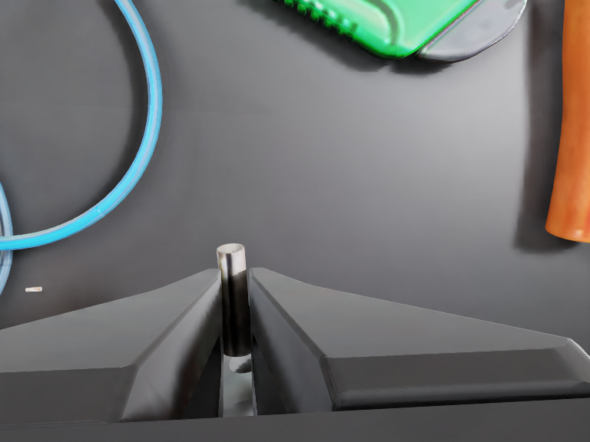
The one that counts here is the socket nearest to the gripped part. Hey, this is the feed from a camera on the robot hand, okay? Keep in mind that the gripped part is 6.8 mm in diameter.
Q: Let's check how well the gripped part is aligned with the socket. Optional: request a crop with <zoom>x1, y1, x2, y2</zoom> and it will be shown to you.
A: <zoom>80, 152, 370, 442</zoom>
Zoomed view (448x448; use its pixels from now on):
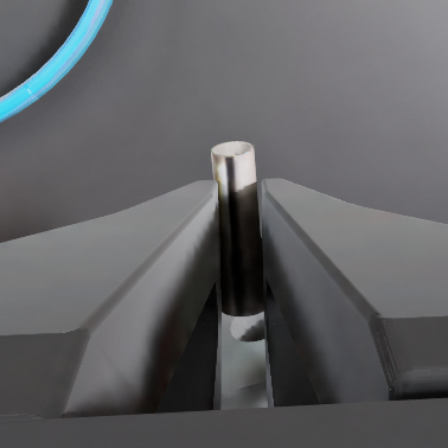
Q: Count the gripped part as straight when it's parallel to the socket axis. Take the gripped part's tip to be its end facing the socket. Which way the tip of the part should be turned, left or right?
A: It should be turned to the right.
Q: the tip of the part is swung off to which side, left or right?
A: left
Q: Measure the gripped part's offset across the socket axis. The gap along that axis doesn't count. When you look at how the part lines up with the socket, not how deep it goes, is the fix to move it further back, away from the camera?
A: Yes
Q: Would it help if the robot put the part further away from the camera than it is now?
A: Yes
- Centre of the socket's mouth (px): (261, 319)
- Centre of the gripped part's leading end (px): (245, 302)
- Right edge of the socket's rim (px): (292, 305)
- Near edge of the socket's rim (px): (269, 337)
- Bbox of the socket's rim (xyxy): [230, 297, 292, 341]
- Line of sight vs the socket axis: 56°
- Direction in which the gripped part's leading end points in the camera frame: [0.04, 0.95, 0.32]
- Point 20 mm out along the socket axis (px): (210, 196)
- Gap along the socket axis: 7.7 mm
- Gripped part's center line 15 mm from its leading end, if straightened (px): (203, 203)
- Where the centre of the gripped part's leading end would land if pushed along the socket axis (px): (264, 348)
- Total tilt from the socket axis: 16°
